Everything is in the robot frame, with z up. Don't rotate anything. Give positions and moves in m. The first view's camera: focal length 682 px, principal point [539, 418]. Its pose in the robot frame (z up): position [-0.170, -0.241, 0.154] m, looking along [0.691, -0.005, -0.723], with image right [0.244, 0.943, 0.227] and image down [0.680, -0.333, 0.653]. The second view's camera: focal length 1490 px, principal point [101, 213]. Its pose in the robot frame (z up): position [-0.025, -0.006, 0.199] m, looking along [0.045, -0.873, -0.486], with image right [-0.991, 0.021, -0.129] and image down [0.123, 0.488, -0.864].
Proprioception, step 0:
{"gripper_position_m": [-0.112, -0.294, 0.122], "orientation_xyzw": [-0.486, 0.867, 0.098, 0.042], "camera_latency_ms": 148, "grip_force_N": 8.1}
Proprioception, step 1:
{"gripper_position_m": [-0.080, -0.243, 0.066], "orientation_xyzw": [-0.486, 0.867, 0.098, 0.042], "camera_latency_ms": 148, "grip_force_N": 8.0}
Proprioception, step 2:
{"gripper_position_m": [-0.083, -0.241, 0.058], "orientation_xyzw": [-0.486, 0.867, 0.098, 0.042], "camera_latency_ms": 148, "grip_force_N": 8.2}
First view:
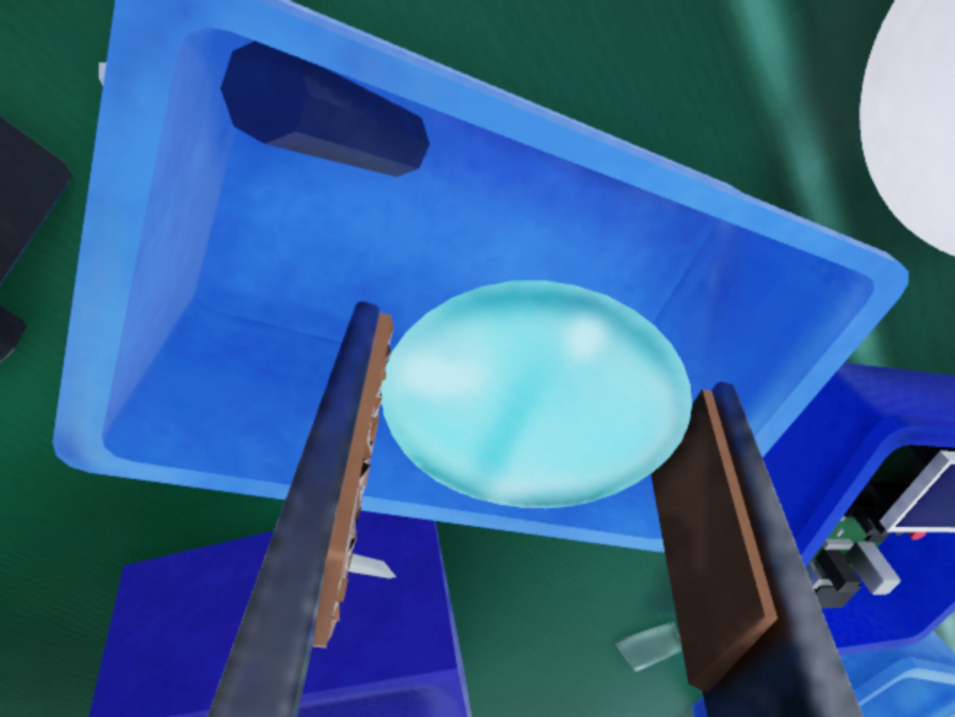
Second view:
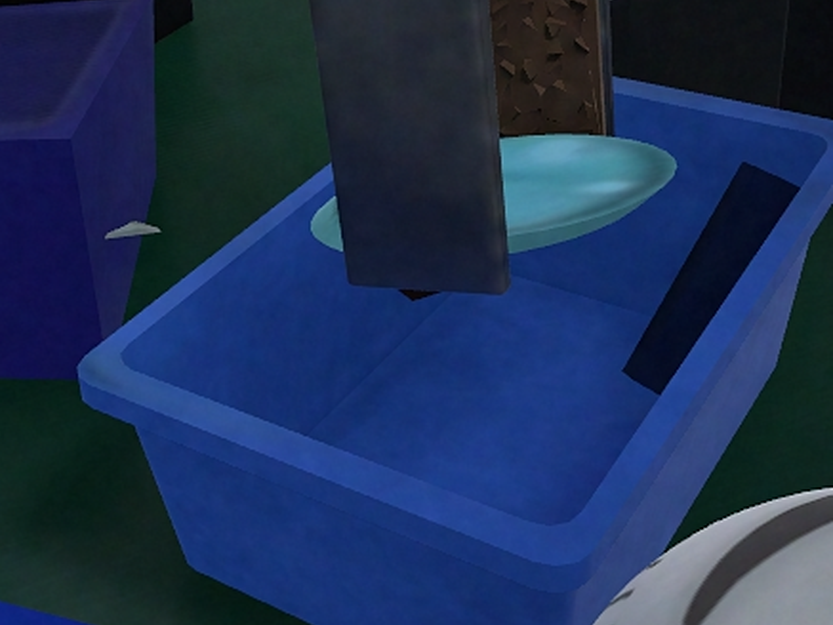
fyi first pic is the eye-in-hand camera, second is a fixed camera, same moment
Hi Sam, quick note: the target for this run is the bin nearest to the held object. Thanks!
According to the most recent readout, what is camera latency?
148 ms

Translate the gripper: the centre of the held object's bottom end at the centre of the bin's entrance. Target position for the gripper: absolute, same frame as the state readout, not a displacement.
[-0.088, -0.241, 0.048]
